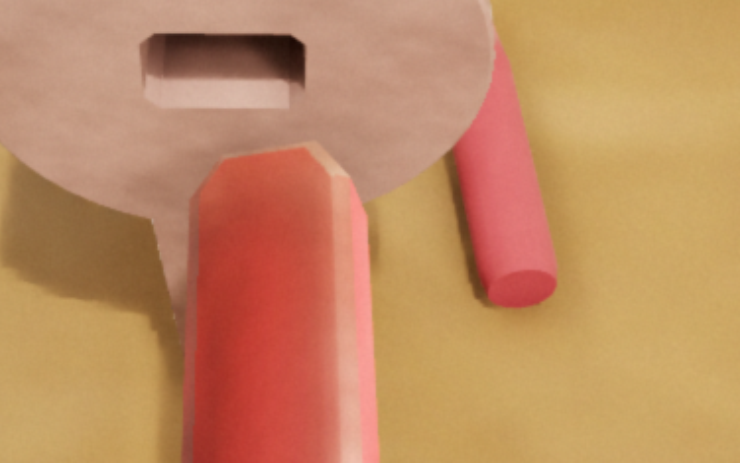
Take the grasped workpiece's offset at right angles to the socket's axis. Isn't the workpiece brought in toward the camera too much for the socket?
No

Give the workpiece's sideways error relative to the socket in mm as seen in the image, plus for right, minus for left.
+7.5 mm

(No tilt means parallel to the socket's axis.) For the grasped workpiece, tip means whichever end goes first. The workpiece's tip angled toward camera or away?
toward

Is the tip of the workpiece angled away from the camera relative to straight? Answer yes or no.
no

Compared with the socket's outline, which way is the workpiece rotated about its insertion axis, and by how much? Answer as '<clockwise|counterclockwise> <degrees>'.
counterclockwise 15

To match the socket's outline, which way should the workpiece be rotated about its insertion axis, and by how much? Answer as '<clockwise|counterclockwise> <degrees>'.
clockwise 15
